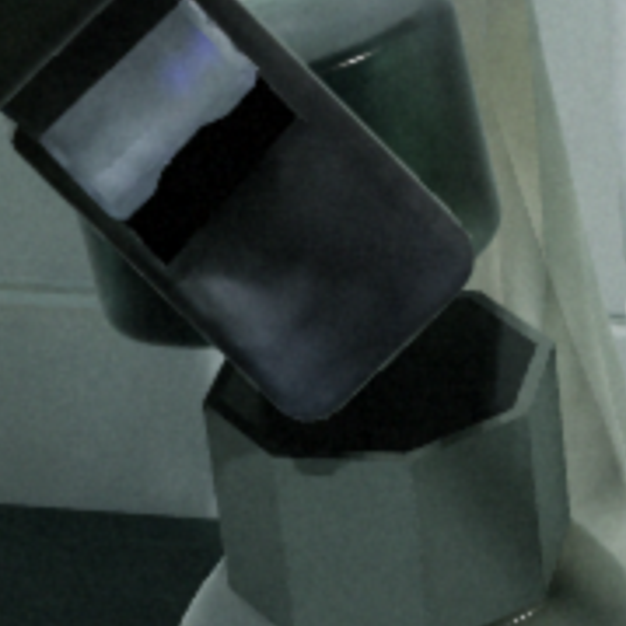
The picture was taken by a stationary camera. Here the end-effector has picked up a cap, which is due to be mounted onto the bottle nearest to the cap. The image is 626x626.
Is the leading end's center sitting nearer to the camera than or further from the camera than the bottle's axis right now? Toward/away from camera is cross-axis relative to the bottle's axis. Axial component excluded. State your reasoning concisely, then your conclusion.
Leading end at (304, 280), bottle at (378, 369)
Gap along the axis ≈ 5.5 mm
Pushed straight on, it lands at (310, 334)
Its miss has a component of 43.0 px further from the camera
Scale that way ≈ 5.59 px/mm
Offset = 43.0 / 5.59 = 7.7 mm
Answer: further
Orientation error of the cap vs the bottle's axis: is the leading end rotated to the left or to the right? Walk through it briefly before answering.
Leading end at (304, 280)
10 mm back along its center line: (278, 175)
If it were straight, that would be at (292, 182)
The difference has a component of 13.1 px to the left
At about 11.33 px/mm, that's 13.1 / 11.33 = 1.2 mm
Its top leans asin(1.2 / 10) = 7° that way, so its leading end points to the right
Answer: right
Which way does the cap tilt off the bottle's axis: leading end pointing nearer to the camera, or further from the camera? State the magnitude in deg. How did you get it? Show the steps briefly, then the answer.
If it were straight, the cap would be seen about 61° from end-on
It's seen about 73° from end-on
Its top leans 73 - 61 = 12° further from the camera, so its leading end points nearer to the camera
Answer: 12° nearer
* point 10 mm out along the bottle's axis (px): (367, 271)
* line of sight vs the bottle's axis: 60°
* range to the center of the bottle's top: 36.4 cm
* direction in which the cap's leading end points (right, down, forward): [0.22, 0.92, 0.31]
